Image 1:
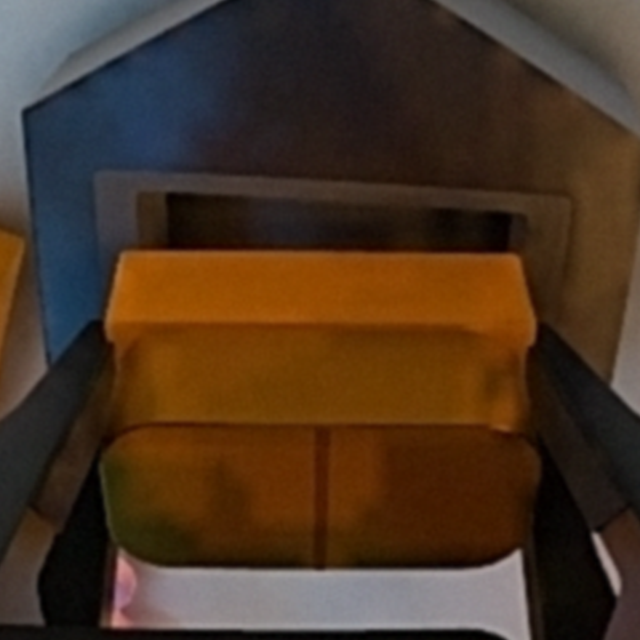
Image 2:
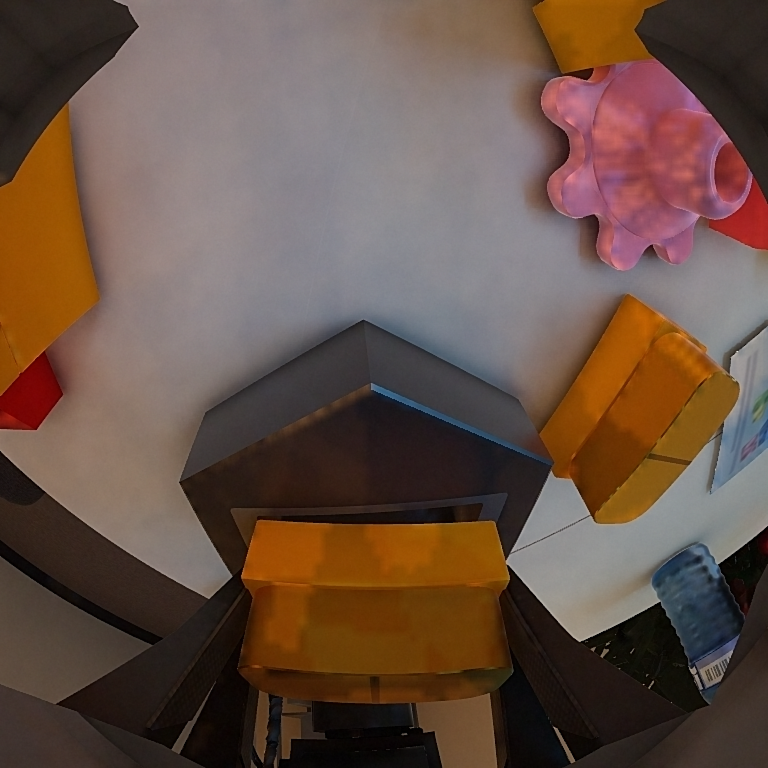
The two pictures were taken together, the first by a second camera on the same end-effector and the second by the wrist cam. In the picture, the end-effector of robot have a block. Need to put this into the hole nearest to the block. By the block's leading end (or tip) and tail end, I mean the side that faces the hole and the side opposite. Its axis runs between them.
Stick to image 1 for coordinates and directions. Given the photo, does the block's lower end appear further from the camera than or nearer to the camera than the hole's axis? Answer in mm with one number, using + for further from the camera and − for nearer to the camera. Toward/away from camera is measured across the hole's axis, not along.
4.0
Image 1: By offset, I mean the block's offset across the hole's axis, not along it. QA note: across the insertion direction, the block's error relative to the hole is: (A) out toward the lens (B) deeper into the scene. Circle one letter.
B
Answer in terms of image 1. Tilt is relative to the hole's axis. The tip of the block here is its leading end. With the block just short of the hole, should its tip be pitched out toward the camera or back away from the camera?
Back away from the camera
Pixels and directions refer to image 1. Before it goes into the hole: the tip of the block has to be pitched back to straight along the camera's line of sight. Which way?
Away from the lens
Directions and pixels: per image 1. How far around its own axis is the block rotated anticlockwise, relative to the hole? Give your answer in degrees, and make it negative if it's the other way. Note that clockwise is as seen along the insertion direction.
0
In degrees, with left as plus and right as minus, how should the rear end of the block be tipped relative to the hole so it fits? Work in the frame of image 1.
+6°
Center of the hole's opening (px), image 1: [327, 287]
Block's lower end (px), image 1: [319, 330]
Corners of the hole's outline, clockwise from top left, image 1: [135, 190], [528, 213], [507, 379], [144, 355]
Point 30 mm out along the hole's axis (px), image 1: [311, 389]
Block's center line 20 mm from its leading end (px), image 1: [320, 410]
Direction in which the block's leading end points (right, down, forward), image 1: [-0.01, -0.61, 0.79]
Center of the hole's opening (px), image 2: [371, 542]
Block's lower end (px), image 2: [375, 557]
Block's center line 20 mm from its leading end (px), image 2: [375, 620]
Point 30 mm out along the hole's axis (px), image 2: [380, 636]
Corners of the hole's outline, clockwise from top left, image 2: [255, 515], [484, 502], [464, 557], [277, 569]
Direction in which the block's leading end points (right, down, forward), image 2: [-0.01, -0.50, 0.87]
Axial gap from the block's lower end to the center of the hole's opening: 7.3 mm
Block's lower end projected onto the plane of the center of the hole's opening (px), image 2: [373, 535]
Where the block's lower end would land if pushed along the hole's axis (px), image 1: [322, 307]
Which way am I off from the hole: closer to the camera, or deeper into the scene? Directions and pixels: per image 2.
Closer to the camera.
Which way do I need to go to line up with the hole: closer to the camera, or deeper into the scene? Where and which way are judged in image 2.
Deeper into the scene.
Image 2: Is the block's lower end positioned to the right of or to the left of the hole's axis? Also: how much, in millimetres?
0.8 mm right
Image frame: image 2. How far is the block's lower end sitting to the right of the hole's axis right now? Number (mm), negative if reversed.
0.8
